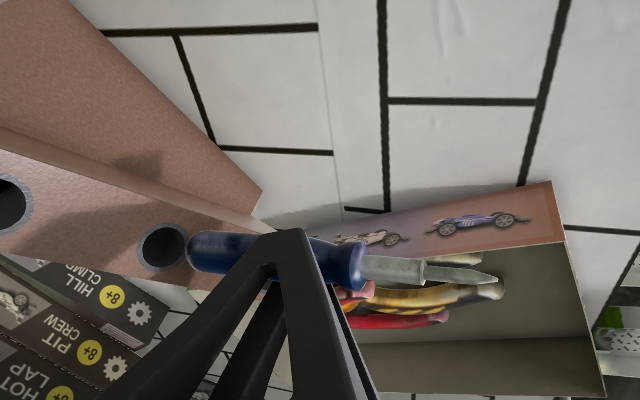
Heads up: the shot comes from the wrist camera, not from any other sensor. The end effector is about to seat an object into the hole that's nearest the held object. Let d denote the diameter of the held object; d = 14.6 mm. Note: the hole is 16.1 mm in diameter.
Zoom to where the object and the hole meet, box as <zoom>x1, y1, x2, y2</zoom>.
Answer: <zoom>120, 160, 270, 310</zoom>
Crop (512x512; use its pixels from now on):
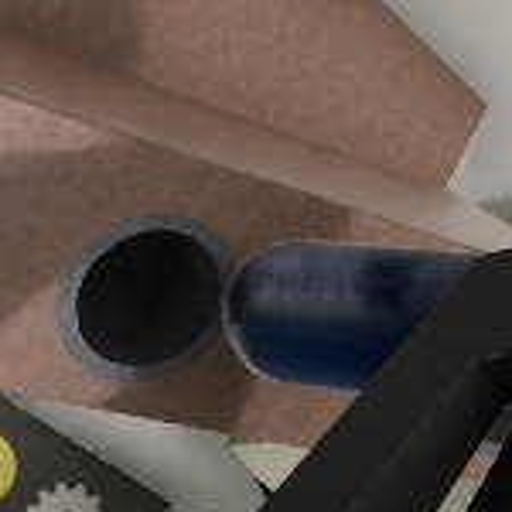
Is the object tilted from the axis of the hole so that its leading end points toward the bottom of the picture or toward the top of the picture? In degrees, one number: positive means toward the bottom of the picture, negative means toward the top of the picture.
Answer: 9
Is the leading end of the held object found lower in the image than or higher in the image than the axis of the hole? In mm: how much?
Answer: Higher, 3.3 mm
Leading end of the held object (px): (254, 307)
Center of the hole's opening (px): (150, 298)
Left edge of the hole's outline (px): (75, 319)
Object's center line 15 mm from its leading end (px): (364, 318)
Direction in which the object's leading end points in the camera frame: [-0.87, -0.01, 0.50]
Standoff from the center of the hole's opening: 15.6 mm
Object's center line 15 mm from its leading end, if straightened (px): (318, 361)
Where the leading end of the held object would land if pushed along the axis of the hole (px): (197, 258)
